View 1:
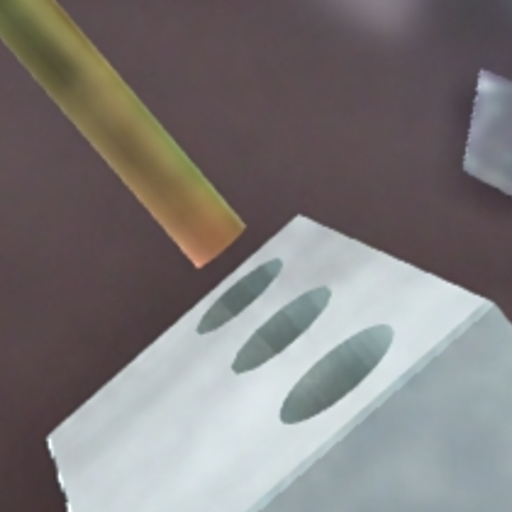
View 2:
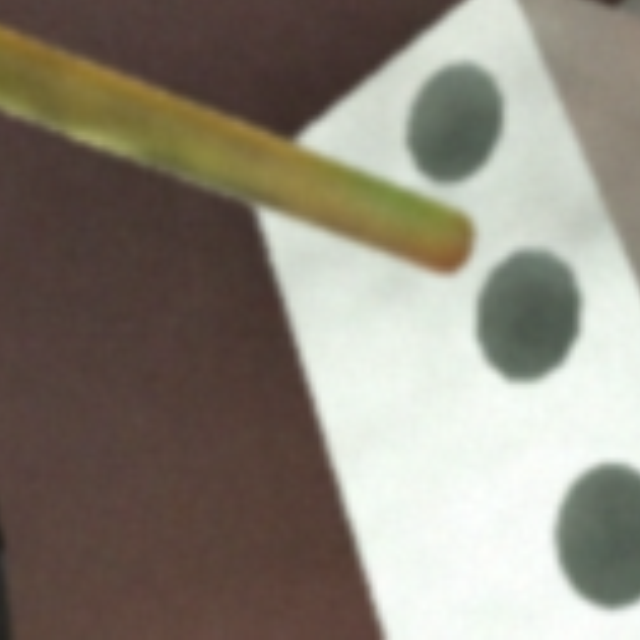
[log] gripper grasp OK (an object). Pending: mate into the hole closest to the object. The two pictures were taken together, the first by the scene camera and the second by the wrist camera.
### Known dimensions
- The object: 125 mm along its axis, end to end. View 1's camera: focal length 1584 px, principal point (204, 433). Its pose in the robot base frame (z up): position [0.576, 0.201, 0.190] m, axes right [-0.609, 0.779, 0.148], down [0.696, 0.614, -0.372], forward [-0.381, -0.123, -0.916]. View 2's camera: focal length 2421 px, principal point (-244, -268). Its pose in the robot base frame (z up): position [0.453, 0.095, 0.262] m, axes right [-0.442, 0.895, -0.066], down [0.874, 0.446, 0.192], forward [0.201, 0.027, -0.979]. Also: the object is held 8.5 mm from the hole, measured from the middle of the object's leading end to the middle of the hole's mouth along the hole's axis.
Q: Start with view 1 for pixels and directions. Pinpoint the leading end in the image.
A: (221, 246)
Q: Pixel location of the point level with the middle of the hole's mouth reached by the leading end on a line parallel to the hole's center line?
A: (278, 314)
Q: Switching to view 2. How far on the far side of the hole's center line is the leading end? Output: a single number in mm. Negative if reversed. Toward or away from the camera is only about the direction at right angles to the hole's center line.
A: 2
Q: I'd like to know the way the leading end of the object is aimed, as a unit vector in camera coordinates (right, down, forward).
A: [0.84, 0.37, 0.40]
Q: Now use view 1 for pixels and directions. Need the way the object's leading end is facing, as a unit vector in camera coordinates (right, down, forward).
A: [0.64, 0.73, 0.22]
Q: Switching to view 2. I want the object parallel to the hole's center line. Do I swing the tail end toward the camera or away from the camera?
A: toward
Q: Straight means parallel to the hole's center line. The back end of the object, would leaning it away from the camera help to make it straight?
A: No
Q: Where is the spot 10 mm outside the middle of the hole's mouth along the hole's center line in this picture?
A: (445, 289)
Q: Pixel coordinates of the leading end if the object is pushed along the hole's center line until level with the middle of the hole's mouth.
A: (518, 264)
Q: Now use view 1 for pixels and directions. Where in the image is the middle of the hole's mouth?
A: (281, 329)
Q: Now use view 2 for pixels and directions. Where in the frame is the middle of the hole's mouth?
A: (527, 314)
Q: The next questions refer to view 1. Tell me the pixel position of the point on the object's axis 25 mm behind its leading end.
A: (41, 33)
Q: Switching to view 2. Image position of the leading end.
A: (449, 242)
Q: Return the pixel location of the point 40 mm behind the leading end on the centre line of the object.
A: (87, 99)
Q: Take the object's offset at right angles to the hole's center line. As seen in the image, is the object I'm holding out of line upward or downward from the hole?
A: upward
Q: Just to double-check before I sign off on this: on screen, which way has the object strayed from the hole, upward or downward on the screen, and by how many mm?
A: Upward, 4 mm
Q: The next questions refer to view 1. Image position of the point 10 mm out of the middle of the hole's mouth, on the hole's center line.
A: (211, 247)
